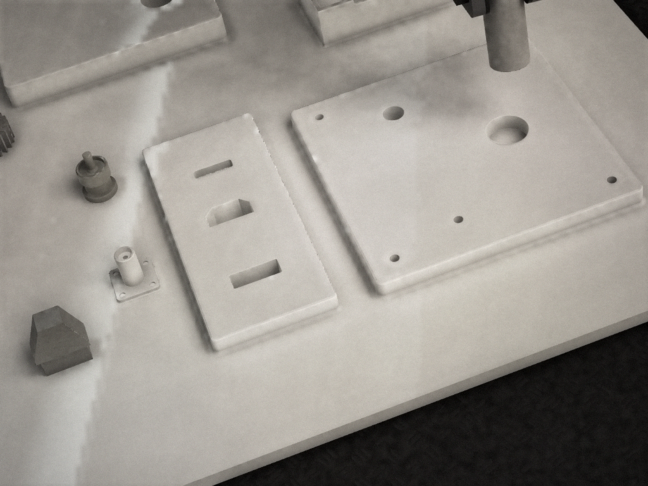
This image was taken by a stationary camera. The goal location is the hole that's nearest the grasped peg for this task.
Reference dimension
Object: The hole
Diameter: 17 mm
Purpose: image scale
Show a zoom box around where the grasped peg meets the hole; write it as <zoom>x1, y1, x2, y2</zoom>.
<zoom>360, 0, 560, 200</zoom>
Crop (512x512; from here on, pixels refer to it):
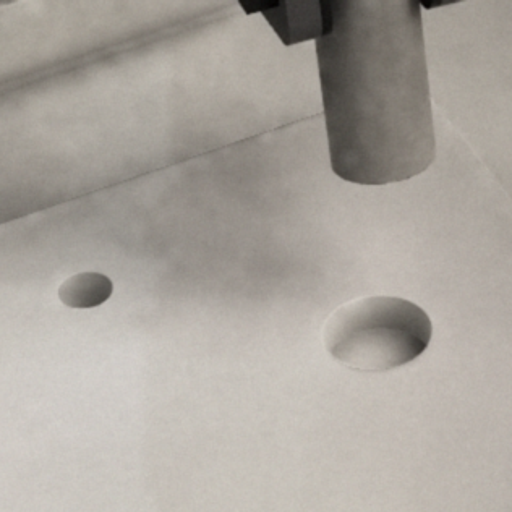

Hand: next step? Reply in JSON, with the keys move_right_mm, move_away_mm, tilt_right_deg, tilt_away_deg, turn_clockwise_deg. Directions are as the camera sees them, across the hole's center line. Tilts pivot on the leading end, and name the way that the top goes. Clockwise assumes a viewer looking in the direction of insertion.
{"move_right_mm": -3.0, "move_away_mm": -5.1, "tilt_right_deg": 3, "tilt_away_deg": -13, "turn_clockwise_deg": 0}
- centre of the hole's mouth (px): (376, 331)
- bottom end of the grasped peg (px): (384, 161)
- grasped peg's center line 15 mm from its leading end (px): (373, 72)
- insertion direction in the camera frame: [0.15, 0.67, 0.72]
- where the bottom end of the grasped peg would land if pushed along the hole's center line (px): (393, 308)
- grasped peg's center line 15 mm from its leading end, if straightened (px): (379, 84)
